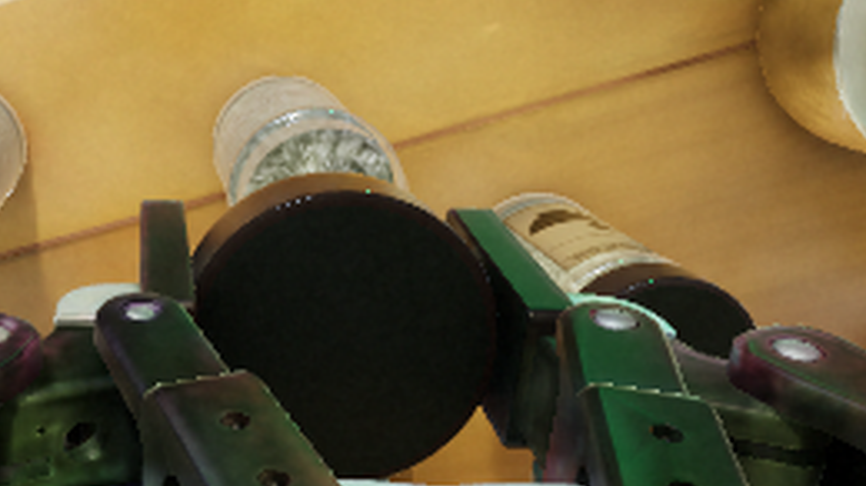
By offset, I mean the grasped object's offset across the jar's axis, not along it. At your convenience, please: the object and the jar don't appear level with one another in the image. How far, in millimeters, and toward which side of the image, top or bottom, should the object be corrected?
Toward the bottom, 6 mm
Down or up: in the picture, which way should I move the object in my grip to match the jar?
down
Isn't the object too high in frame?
Yes
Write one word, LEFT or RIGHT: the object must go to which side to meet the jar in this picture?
RIGHT
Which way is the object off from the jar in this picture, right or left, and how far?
Left, 15 mm
